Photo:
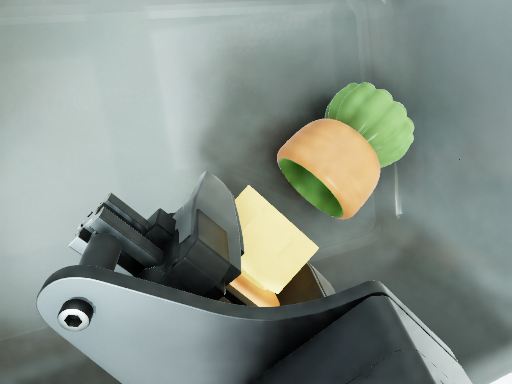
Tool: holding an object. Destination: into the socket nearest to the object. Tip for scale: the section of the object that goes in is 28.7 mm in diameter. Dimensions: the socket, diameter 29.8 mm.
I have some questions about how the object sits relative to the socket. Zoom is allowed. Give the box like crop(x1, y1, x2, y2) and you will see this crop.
crop(180, 50, 440, 310)
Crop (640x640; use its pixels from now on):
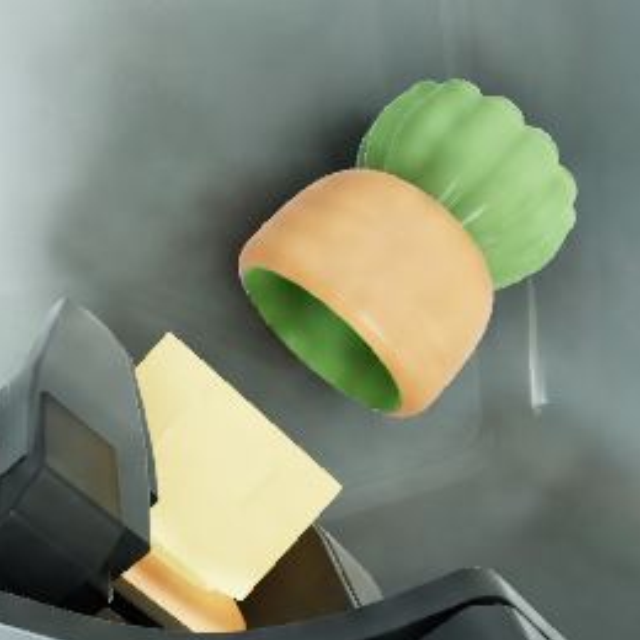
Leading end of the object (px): (255, 407)
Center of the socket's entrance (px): (320, 340)
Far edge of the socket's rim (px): (303, 360)
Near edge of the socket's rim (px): (342, 317)
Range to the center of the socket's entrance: 15.5 cm
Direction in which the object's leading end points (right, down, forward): [0.66, -0.75, 0.00]
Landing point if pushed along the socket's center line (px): (345, 309)
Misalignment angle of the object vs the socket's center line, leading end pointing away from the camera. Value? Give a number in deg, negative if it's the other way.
-11
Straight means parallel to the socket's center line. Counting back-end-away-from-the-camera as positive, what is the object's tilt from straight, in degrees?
11 degrees
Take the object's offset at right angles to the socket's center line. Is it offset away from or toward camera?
Toward
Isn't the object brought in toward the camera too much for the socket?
Yes
